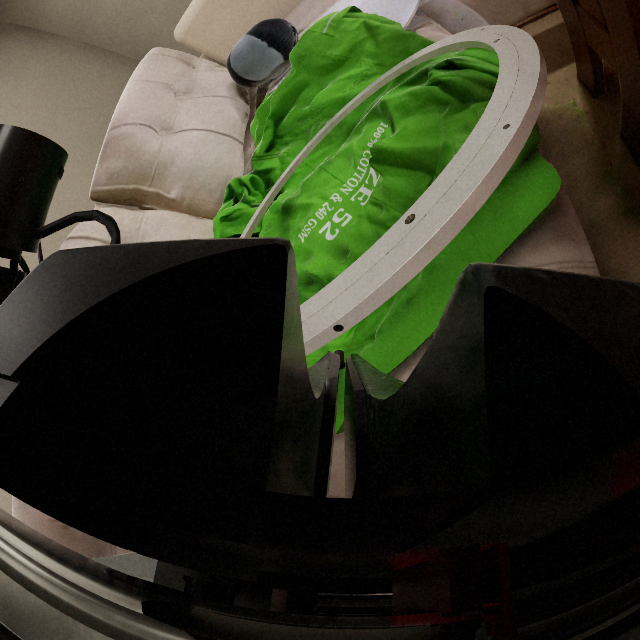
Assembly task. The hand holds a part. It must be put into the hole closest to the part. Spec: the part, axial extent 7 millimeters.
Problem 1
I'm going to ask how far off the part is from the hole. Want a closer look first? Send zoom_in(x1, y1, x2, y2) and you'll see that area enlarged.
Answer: zoom_in(290, 300, 390, 400)
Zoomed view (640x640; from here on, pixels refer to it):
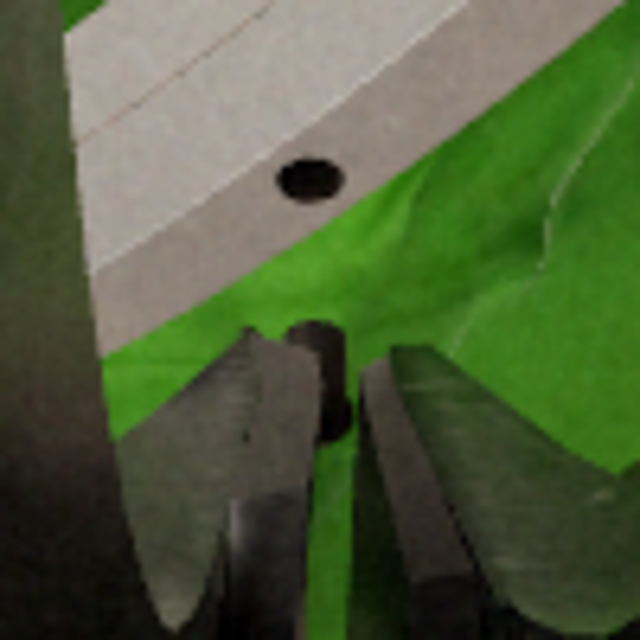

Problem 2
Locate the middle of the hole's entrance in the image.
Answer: (310, 180)

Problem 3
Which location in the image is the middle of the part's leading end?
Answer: (313, 338)

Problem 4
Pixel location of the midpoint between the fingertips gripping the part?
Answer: (328, 326)

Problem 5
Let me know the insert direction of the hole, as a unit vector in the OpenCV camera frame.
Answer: [0.02, -0.72, 0.69]

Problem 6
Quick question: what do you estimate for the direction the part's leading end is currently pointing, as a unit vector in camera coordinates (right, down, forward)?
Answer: [0.02, -0.75, 0.66]

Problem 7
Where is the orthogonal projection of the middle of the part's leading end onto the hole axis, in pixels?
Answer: (312, 278)

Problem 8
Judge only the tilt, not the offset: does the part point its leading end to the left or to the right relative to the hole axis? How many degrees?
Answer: Unclear from this view: somewhere between 16° left and 17° right. I'd look again from closer, or from another side.

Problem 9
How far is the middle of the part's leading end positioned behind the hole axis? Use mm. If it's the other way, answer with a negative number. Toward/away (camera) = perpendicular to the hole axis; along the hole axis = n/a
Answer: +6.1

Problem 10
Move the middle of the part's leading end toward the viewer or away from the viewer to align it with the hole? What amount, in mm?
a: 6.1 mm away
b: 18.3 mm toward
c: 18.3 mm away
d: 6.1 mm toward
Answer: d

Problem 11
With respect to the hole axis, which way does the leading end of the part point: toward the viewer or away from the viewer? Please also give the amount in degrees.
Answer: Hard to tell from this view: somewhere between 10° toward and 22° away. I'd look again from closer, or from another side.

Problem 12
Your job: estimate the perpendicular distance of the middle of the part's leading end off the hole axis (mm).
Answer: 6.1

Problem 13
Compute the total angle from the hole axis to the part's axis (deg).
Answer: 2
